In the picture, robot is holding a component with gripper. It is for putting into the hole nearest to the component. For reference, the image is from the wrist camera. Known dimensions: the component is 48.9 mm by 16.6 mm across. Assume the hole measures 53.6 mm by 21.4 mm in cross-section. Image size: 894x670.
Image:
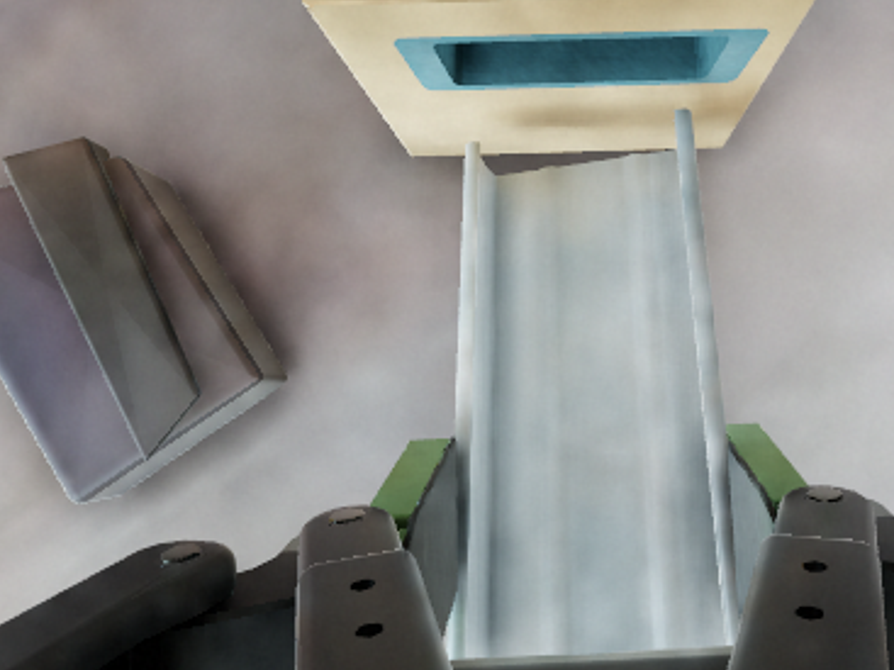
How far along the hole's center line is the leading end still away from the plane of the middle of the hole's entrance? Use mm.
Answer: 9 mm
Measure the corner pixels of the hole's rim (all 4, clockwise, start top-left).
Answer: (432, 43), (730, 35), (710, 78), (450, 86)
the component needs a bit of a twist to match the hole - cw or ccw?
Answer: cw
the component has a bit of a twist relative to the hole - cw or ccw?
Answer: ccw
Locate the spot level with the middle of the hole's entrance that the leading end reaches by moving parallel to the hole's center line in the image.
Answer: (581, 104)
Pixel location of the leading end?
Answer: (582, 145)
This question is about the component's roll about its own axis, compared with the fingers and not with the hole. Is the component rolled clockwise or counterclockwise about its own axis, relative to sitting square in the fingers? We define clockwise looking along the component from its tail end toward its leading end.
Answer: Counterclockwise
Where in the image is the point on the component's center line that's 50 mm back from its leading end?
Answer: (591, 372)
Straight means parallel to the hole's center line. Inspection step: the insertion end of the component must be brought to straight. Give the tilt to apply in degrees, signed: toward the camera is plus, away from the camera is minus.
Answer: 14.4°
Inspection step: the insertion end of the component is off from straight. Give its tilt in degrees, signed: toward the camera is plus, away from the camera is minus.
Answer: -14.4°
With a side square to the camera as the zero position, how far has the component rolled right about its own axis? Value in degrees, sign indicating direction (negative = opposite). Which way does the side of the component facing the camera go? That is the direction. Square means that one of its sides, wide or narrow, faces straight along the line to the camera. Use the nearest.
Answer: -12.5
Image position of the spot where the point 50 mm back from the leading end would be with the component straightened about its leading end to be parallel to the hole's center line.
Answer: (591, 380)
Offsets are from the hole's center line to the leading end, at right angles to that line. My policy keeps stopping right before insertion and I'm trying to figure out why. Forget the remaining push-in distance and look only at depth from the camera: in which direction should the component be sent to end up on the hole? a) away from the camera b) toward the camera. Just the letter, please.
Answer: b
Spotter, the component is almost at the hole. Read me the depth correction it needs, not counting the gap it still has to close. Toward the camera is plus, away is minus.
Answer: +24 mm
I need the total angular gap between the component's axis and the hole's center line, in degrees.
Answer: 14.4°
